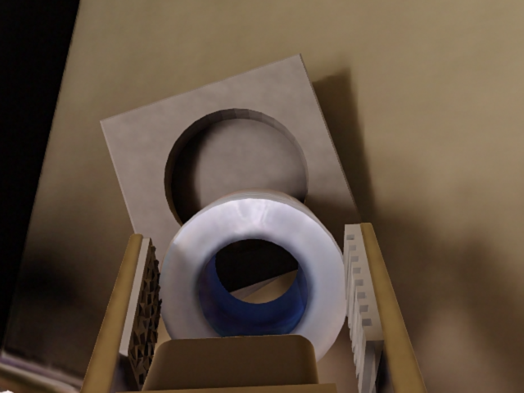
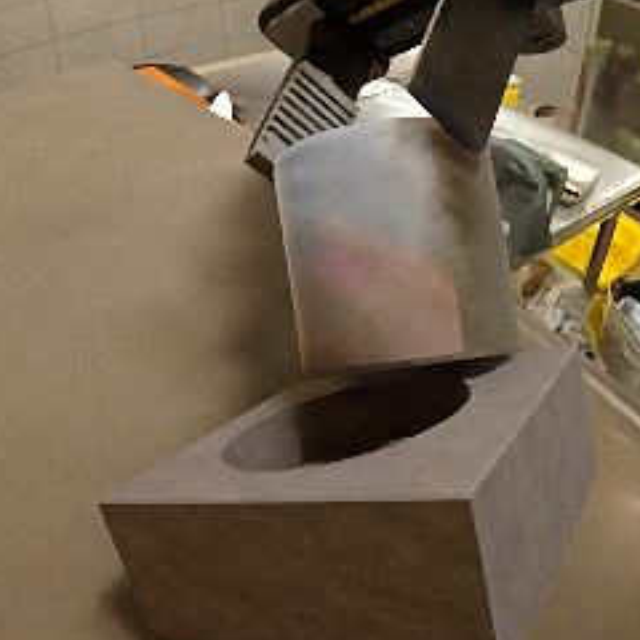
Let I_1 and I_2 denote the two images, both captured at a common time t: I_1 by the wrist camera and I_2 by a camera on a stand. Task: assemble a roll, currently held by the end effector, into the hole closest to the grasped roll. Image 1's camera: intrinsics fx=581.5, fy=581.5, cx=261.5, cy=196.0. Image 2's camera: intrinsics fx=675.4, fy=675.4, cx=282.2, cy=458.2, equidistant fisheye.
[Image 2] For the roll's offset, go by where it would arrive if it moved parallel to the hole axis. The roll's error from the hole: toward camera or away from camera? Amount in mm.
Away from camera, 27.5 mm.
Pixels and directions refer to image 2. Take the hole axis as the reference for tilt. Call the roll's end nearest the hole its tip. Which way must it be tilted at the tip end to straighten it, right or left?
right
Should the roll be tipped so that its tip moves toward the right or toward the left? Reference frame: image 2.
Its tip should move toward the right.
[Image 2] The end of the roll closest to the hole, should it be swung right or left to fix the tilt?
It should be swung right.
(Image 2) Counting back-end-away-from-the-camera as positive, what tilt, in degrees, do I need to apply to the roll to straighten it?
-7 degrees
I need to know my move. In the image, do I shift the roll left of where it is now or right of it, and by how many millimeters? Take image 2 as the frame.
Left of it, 19.2 mm
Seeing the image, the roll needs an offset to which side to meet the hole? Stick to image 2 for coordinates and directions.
The left
